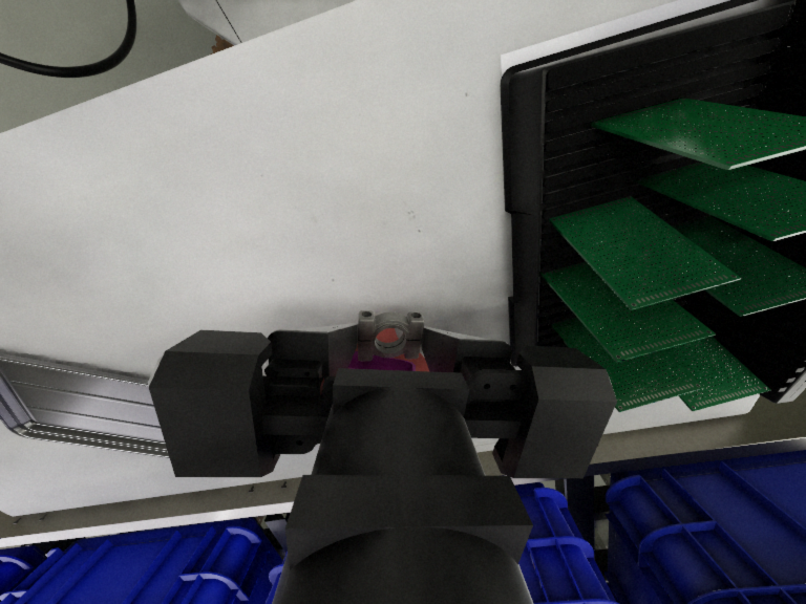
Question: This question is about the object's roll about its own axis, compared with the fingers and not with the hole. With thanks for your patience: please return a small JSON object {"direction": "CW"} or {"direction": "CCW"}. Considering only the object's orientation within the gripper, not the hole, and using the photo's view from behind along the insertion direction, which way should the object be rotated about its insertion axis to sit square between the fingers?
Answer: {"direction": "CW"}
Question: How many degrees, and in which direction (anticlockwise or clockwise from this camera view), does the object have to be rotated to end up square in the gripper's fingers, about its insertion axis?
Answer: 7°, clockwise
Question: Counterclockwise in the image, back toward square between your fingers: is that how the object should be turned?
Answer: No
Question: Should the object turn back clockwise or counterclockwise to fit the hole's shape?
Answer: clockwise
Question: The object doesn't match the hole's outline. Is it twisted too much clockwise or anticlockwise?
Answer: anticlockwise
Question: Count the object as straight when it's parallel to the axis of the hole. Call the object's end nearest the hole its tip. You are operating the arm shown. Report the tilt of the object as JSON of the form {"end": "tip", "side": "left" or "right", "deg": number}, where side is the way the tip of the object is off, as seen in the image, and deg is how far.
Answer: {"end": "tip", "side": "right", "deg": 9}
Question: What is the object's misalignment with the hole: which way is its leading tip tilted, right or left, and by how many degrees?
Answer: Right, 9 degrees
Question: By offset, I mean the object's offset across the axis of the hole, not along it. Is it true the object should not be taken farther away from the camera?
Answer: Yes
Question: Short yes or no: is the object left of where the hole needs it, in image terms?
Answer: No
